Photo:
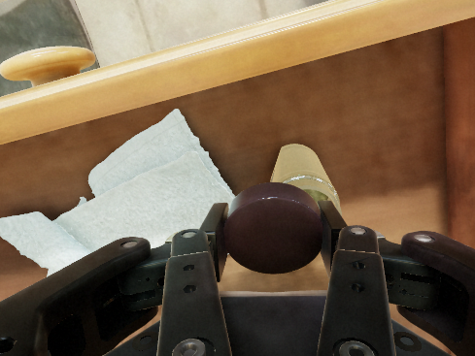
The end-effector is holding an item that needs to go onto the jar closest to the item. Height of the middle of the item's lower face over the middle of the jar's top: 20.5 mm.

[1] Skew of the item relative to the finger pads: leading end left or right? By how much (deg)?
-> Left, 1 degree

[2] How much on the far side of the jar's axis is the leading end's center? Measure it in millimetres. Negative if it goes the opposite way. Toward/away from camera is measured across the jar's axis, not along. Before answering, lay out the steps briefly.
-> Leading end at (273, 222), jar at (305, 218)
Gap along the axis ≈ 20.5 mm
Pushed straight on, it lands at (273, 203)
Its miss has a component of 18.4 px towards the camera
Scale that way ≈ 1.69 px/mm
Offset = 18.4 / 1.69 = 10.9 mm
So: -10.9

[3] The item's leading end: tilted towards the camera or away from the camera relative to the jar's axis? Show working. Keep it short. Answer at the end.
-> If it were straight, the item would be seen about 28° from end-on
It's seen about 39° from end-on
Its back end leans 39 - 28 = 11° away from the camera, so its leading end points towards the camera
So: Towards

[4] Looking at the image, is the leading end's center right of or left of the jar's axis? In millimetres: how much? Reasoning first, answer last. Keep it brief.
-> Leading end at (273, 222), jar at (305, 218)
Gap along the axis ≈ 20.5 mm
Pushed straight on, it lands at (273, 203)
Its miss has a component of 30.5 px left
Scale that way ≈ 1.89 px/mm
Offset = 30.5 / 1.89 = 16.1 mm
So: Left, 16.1 mm
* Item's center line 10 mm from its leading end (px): (273, 236)
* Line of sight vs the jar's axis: 28 degrees
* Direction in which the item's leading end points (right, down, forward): [0.03, -0.53, 0.85]
